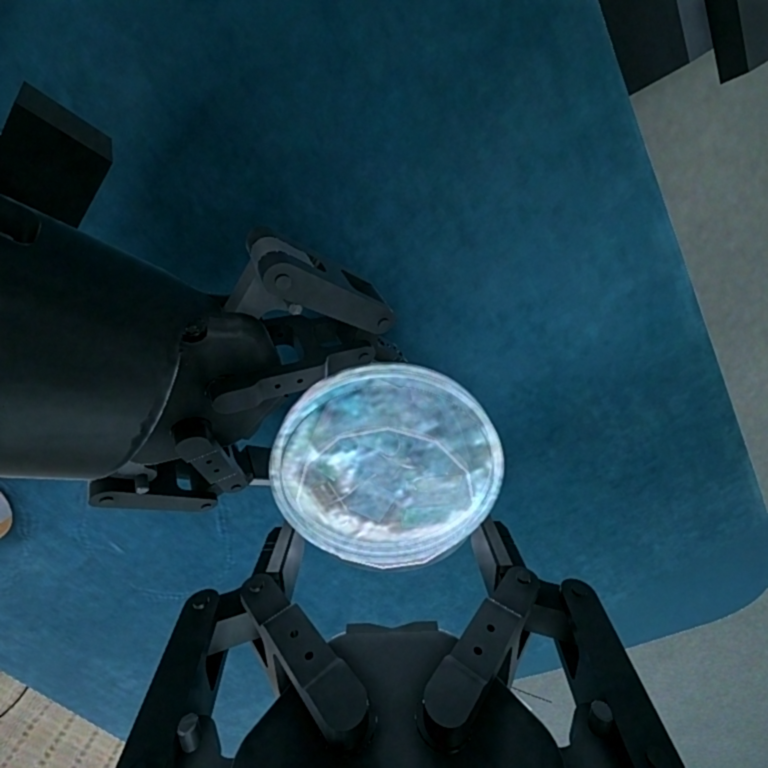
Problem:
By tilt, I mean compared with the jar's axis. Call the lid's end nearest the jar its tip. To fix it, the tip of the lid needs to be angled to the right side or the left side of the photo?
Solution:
It needs to be angled to the right side.
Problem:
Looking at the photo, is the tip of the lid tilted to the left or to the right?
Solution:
To the left.
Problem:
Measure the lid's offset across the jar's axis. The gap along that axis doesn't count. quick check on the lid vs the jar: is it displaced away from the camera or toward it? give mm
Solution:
toward the camera, 32.1 mm
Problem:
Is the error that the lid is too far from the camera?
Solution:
No
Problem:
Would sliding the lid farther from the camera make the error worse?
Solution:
No
